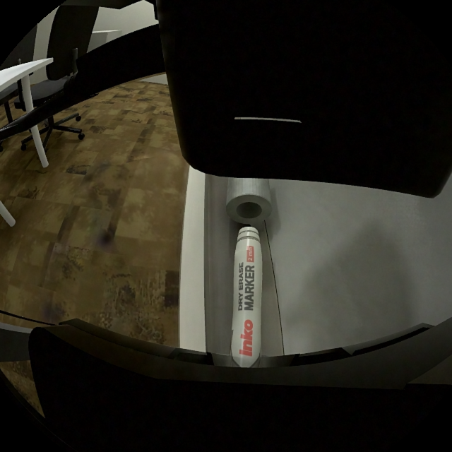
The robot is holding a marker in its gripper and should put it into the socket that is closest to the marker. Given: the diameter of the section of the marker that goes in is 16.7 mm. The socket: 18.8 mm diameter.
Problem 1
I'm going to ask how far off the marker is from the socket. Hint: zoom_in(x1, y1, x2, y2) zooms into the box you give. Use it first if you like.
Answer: zoom_in(140, 190, 310, 360)
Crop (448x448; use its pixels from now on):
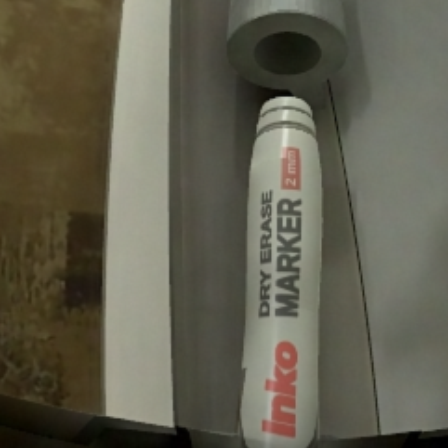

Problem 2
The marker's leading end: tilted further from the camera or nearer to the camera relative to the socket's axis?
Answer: further

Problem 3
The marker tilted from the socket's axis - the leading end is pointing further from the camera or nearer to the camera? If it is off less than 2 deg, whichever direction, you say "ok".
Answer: further
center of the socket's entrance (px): [287, 54]
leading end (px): [285, 111]
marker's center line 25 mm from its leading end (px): [285, 199]
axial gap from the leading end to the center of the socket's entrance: 19.5 mm
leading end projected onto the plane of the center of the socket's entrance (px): [285, 52]
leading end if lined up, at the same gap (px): [287, 113]
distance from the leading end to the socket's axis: 0.9 mm
